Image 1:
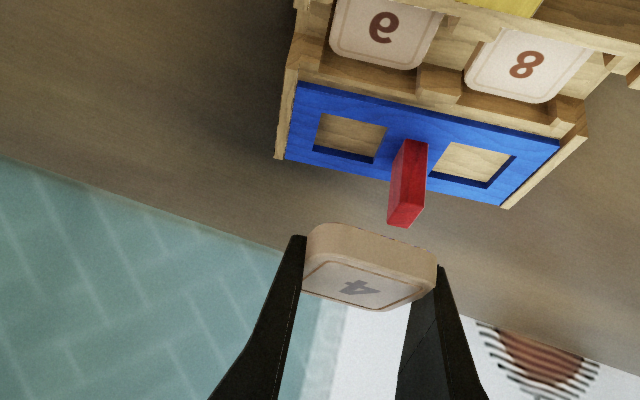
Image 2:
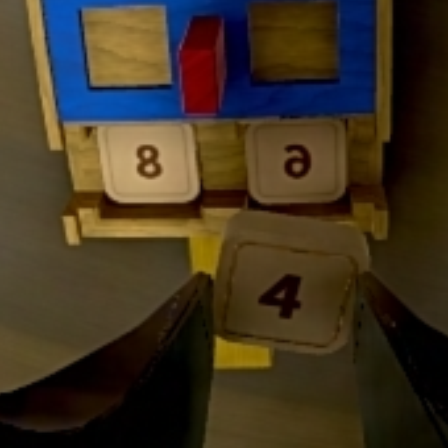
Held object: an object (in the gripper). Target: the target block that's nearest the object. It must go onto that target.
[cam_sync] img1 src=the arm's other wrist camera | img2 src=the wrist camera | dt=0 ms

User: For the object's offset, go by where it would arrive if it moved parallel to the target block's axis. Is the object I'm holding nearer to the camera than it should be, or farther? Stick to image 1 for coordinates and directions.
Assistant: It's farther than it should be.
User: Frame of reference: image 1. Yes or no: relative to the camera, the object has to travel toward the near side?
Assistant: Yes
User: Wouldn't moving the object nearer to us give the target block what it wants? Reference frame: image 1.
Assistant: Yes
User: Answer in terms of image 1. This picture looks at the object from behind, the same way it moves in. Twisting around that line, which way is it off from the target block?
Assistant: Clockwise.
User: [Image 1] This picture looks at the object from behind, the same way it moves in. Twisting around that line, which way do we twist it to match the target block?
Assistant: Counterclockwise.
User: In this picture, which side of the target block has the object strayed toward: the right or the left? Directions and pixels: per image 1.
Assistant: It has strayed toward the right.
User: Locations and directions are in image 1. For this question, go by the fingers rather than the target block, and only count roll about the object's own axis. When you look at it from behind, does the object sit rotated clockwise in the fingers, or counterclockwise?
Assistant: clockwise
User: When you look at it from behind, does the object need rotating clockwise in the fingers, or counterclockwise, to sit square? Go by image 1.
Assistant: counterclockwise
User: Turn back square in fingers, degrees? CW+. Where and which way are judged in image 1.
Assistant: -12°
